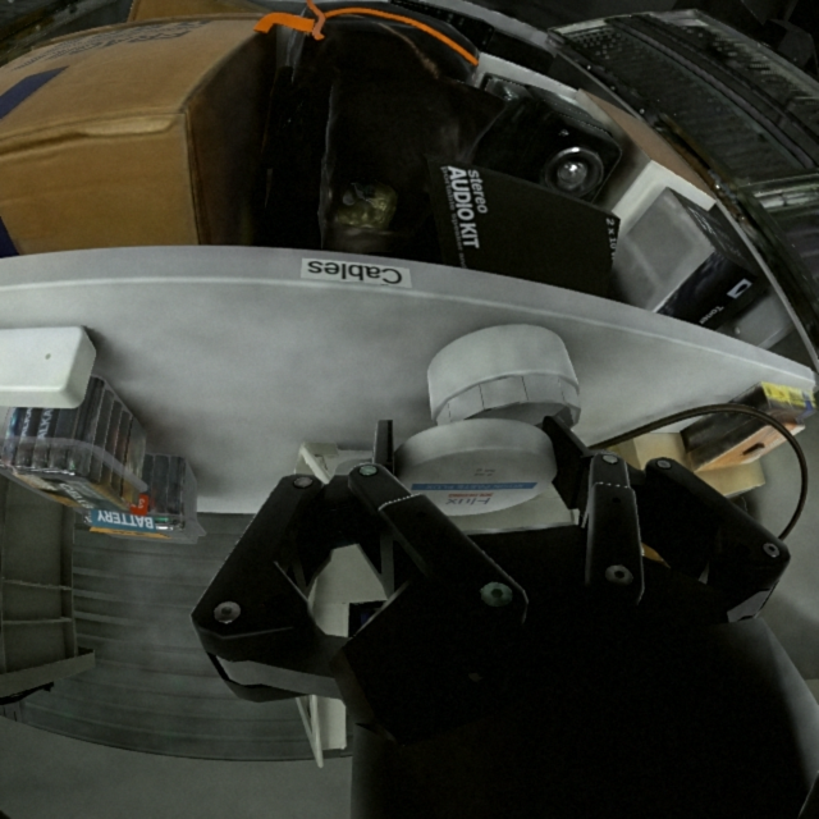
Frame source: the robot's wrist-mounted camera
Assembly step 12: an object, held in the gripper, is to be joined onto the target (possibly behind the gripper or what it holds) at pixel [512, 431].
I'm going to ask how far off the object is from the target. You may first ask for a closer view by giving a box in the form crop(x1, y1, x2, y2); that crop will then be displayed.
crop(370, 230, 740, 600)
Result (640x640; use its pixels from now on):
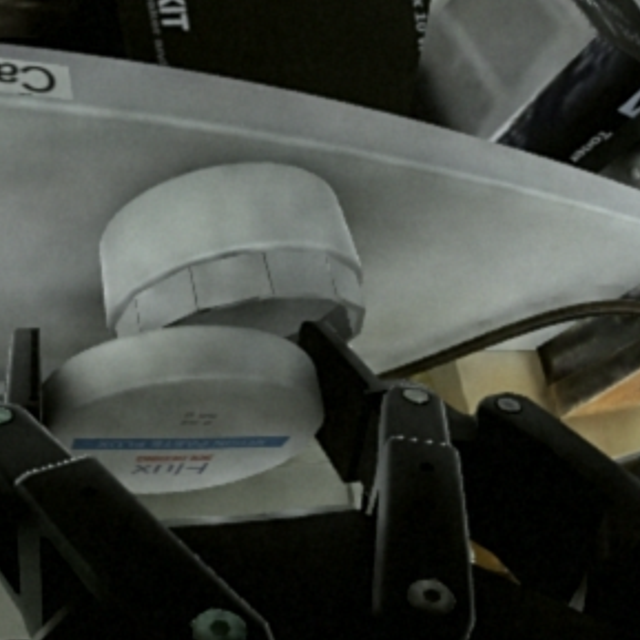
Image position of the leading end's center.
[176, 396]
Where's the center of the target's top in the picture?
[246, 348]
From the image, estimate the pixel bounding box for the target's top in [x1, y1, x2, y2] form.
[124, 293, 365, 390]
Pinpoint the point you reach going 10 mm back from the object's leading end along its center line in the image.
[181, 437]
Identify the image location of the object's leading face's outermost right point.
[314, 373]
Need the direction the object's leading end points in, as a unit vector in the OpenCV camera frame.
[-0.04, -0.83, 0.55]
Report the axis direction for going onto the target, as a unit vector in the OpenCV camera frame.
[-0.10, -0.90, 0.42]
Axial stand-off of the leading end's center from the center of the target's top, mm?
7.8 mm
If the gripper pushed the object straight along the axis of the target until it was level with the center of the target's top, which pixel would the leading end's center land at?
[171, 364]
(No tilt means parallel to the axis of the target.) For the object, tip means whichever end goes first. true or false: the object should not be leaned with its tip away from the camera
true
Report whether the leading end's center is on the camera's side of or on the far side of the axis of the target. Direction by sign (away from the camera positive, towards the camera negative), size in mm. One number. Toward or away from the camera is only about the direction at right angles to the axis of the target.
1.0
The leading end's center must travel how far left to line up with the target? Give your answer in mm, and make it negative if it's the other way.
-17.7
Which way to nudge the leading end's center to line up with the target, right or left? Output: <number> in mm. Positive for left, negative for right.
-17.7
